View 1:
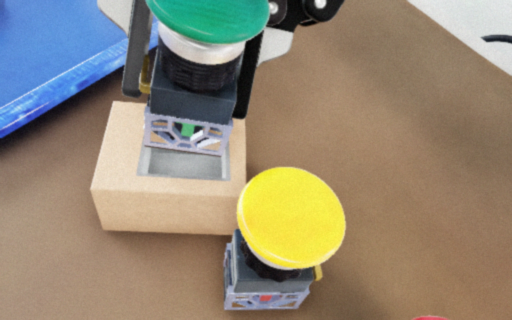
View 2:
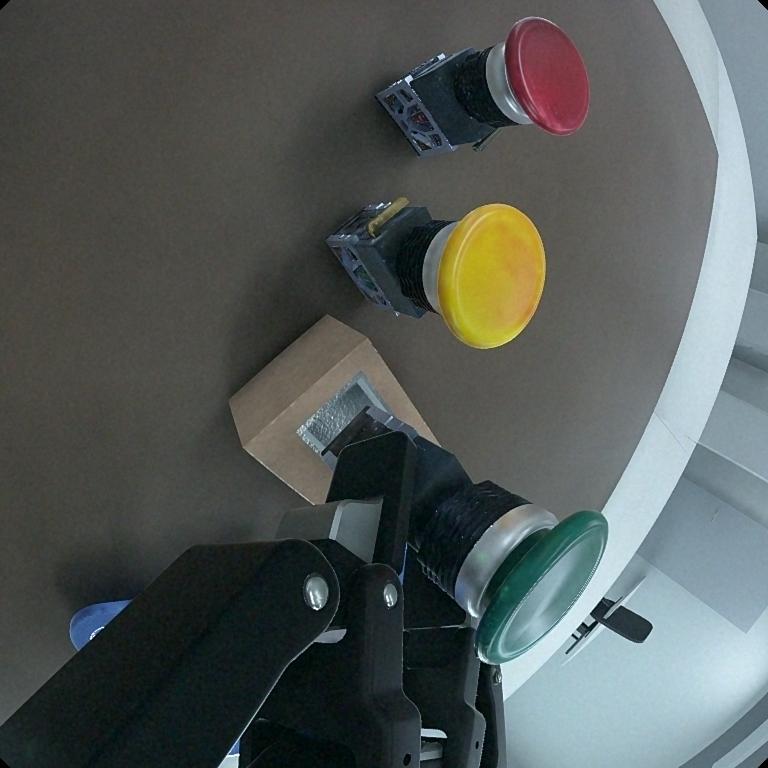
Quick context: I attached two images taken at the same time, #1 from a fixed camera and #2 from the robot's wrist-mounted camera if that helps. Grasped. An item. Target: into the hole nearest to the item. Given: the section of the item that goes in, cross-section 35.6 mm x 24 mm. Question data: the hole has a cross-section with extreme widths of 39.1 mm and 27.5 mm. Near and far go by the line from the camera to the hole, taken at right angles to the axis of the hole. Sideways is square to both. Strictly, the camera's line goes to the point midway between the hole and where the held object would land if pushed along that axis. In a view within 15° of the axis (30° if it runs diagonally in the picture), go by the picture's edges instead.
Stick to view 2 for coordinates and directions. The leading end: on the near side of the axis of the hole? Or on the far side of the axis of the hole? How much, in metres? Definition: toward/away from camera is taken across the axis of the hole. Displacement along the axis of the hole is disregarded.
0.0007 m to the far side

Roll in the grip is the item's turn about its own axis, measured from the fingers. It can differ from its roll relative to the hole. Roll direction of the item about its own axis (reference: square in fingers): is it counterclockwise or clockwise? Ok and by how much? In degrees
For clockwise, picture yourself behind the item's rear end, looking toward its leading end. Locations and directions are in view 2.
0°

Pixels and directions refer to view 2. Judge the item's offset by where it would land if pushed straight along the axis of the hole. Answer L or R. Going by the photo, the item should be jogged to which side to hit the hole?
R

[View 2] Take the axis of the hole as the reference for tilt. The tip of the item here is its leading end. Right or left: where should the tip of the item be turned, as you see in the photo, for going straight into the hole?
right

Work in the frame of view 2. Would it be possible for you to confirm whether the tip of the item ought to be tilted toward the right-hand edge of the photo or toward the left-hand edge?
It ought to be tilted toward the right-hand edge.

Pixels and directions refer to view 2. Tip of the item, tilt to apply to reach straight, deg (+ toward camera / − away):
6°

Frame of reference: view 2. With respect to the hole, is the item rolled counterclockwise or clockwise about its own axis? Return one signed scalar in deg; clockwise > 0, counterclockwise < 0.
1

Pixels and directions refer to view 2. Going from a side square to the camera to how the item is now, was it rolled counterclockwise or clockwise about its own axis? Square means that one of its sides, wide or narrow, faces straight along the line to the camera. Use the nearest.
Clockwise

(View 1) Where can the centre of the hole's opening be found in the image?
(186, 152)

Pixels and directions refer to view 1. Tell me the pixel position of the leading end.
(185, 133)

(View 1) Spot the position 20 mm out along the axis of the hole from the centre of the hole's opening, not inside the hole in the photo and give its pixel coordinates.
(187, 125)

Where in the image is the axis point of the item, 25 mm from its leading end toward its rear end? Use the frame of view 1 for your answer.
(192, 98)

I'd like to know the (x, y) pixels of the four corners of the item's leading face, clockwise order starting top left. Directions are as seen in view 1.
(150, 108), (223, 120), (221, 158), (143, 147)

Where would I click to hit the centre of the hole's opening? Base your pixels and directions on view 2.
(360, 437)

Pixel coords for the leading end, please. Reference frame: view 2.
(371, 459)

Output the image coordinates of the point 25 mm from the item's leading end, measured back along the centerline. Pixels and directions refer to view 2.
(412, 493)

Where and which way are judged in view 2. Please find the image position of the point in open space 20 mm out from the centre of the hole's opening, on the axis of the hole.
(386, 466)

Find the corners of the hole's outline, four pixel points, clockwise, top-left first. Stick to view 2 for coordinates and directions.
(300, 431), (361, 377), (410, 442), (359, 487)

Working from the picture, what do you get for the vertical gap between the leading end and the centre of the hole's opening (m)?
0.0120

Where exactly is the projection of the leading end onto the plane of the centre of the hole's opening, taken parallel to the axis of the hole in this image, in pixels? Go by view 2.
(356, 442)

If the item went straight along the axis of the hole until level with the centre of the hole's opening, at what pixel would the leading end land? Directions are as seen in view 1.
(185, 149)

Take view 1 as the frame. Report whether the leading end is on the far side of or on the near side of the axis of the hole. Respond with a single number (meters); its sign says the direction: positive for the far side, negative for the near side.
0.0024
